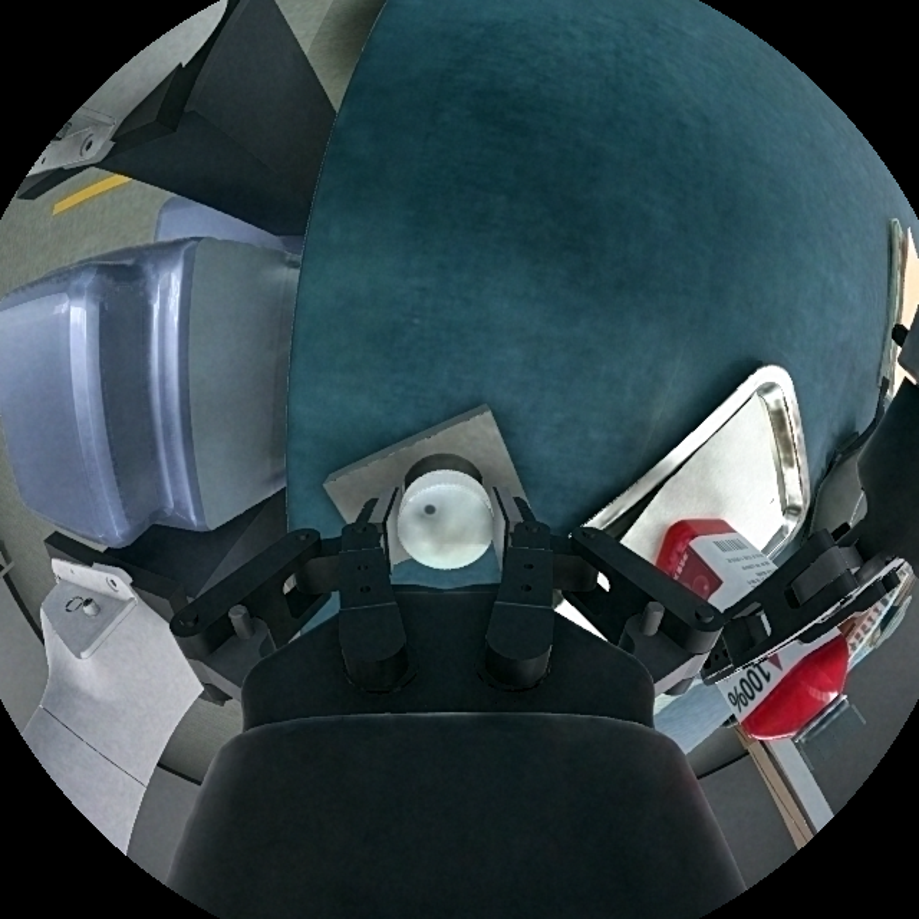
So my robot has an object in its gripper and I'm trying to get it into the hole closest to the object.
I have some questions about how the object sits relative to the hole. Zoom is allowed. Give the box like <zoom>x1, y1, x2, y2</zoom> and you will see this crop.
<zoom>380, 420, 540, 580</zoom>
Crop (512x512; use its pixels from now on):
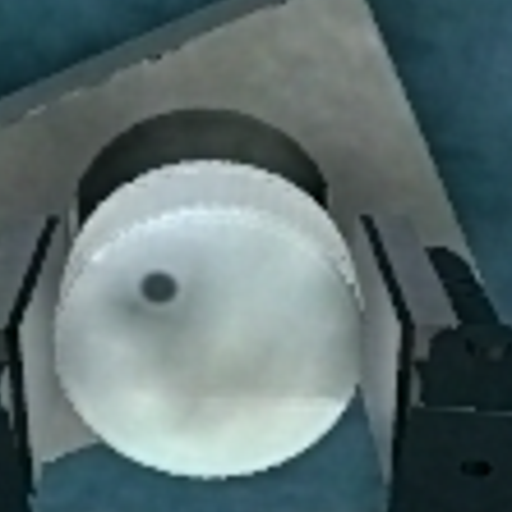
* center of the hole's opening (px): (202, 230)
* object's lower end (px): (209, 294)
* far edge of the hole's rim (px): (207, 341)
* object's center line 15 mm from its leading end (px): (210, 343)
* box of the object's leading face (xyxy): [64, 158, 353, 416]
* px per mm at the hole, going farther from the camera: 5.6
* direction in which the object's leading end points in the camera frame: [-0.05, -0.30, 0.95]
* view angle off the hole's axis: 27°
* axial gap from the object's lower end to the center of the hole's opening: 20.7 mm
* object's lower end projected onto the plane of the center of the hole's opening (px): (206, 228)

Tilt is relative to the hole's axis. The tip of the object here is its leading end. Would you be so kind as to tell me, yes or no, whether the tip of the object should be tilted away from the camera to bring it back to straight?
No

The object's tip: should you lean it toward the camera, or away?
toward
